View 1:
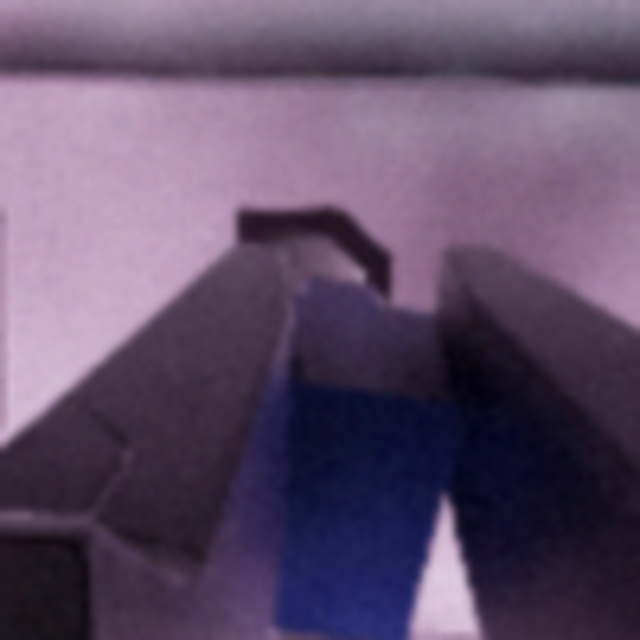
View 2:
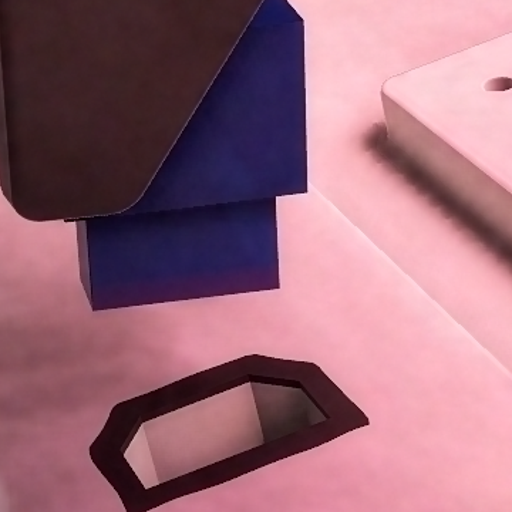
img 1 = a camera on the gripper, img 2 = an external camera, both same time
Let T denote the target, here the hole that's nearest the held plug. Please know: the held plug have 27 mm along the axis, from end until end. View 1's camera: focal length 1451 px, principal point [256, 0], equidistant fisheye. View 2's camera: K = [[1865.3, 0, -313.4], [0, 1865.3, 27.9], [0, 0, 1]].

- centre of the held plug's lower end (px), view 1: [332, 367]
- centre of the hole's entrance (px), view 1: [311, 326]
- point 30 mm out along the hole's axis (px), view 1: [316, 408]
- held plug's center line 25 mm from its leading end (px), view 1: [352, 510]
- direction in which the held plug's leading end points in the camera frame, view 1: [-0.01, -0.18, 0.98]
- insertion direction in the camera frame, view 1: [0.03, 0.01, 1.00]
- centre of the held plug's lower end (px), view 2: [175, 278]
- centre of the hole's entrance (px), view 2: [215, 423]
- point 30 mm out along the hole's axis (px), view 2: [148, 159]
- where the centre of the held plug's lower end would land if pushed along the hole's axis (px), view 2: [210, 413]
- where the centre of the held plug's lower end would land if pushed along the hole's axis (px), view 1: [328, 328]

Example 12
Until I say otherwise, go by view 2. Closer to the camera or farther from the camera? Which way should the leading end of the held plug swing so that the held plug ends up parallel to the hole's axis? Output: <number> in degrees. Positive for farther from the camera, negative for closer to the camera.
5

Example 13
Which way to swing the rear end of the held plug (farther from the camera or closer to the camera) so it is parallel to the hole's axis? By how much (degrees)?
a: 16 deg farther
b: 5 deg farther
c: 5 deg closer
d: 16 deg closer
c

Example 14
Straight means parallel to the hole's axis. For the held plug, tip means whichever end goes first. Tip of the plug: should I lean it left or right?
Right.

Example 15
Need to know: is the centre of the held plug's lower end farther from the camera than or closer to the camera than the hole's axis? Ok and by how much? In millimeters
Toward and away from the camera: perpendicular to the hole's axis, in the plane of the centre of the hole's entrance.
farther, 1.6 mm
